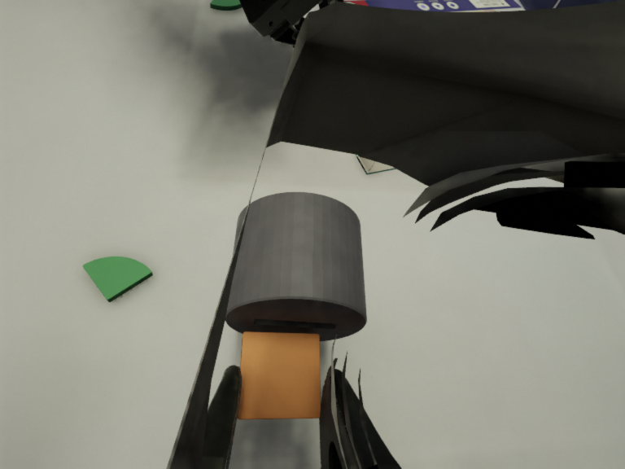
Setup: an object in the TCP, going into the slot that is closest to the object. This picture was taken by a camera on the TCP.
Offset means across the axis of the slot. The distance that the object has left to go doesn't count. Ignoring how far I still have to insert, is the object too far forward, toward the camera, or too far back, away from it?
It's too far back.
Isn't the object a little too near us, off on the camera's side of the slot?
No
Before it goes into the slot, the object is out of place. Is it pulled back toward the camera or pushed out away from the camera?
Pushed out
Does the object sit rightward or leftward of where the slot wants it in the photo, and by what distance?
Leftward, 4.7 mm
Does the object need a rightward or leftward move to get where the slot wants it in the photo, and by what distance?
Rightward, 4.7 mm
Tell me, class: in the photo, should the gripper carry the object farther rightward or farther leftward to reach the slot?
It should carry it farther rightward.
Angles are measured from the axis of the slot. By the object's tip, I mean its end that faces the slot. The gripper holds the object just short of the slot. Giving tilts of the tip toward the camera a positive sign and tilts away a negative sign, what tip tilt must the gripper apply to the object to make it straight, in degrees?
-6°
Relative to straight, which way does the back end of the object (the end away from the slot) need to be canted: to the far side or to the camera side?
Camera side
